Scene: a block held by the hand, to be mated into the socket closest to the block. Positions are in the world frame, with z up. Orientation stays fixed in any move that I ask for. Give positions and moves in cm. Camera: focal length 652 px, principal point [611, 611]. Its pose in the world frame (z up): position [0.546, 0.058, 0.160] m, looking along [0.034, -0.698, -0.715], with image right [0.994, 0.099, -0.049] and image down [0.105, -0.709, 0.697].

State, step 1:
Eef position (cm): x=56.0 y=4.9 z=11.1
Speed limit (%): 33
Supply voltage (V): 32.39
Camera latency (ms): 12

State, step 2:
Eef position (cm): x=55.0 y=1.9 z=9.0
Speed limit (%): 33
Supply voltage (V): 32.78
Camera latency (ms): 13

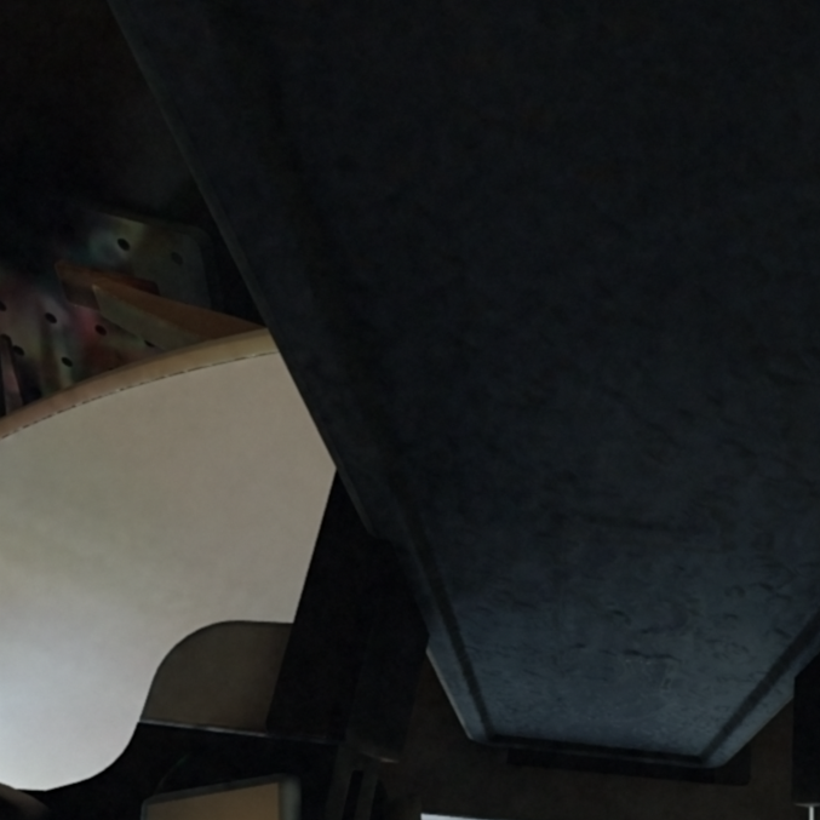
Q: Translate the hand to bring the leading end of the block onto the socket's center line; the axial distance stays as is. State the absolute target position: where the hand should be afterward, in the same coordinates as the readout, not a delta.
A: x=55.5 y=1.9 z=9.1
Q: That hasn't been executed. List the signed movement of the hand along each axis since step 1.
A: x=-1.0 y=-3.0 z=-2.1
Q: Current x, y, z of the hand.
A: x=55.0 y=1.9 z=9.0
